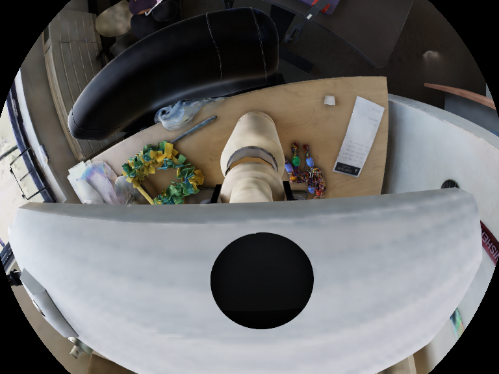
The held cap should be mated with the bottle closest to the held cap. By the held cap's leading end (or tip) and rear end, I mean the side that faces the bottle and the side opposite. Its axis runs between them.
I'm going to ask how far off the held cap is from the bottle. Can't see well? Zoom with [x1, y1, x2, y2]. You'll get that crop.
[210, 120, 320, 230]
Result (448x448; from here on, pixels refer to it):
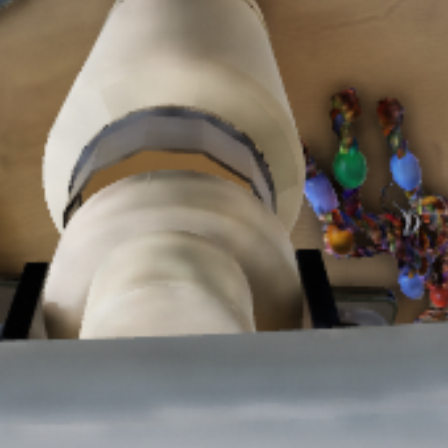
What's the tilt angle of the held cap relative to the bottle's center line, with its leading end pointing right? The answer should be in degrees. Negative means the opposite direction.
-1
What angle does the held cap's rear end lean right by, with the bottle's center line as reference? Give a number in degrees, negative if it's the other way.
1
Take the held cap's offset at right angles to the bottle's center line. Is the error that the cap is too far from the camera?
Yes
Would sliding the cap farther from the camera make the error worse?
Yes
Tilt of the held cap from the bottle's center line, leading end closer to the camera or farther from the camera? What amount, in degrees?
1° farther
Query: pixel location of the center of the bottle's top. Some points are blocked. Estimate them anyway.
(168, 246)
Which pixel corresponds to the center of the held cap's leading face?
(175, 279)
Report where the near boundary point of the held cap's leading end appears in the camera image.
(184, 167)
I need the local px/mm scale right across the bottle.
3.4
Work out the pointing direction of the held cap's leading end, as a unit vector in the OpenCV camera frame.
[0.04, -0.54, 0.84]
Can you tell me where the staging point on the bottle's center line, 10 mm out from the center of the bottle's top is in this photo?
(166, 264)
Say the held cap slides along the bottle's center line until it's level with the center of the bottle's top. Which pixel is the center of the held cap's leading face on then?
(176, 266)
